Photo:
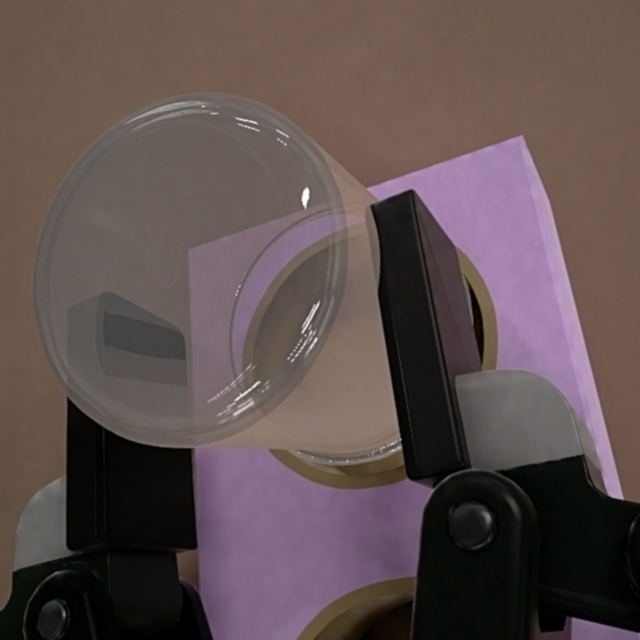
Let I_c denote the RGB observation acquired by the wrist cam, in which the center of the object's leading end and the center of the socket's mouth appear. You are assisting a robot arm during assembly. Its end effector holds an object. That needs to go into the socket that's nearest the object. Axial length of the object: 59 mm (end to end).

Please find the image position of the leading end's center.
(343, 327)
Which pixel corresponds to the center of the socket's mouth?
(361, 345)
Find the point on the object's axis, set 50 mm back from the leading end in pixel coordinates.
(199, 268)
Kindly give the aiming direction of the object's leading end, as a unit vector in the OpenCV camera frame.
[0.40, 0.16, 0.90]
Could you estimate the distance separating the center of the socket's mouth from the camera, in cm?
15.3 cm
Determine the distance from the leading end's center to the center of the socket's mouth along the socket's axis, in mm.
11 mm
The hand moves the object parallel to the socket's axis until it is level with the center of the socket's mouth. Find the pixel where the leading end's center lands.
(366, 344)
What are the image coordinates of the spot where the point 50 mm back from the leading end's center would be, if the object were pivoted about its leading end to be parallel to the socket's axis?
(190, 213)
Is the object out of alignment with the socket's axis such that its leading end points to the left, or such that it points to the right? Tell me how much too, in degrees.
left, 2°
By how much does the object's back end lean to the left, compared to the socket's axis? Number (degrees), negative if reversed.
-2
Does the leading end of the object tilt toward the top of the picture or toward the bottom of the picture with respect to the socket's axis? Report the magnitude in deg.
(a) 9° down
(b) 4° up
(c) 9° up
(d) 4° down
c
